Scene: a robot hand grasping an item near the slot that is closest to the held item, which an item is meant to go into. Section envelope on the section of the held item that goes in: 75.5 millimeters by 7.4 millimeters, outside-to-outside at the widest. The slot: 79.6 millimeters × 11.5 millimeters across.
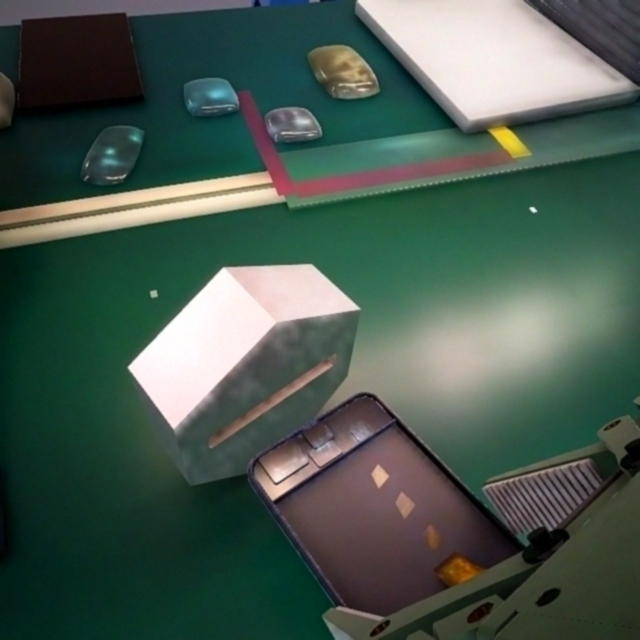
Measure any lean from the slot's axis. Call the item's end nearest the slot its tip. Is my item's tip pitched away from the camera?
Yes.
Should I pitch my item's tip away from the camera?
No.
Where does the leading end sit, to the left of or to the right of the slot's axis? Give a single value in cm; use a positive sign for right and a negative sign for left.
0.26
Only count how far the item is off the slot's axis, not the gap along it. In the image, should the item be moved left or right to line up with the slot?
Left
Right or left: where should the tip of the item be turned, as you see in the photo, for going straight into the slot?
left
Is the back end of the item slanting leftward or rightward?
It slants leftward.
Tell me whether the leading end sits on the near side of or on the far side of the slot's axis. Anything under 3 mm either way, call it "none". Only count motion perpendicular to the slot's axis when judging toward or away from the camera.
none
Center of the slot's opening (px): (276,398)
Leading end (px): (307,425)
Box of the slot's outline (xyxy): [207, 352, 336, 449]
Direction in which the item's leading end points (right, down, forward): [-0.59, -0.58, 0.56]
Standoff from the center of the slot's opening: 2.19 cm
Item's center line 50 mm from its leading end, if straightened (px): (379,505)
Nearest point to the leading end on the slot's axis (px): (304,429)
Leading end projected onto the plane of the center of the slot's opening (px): (279,394)
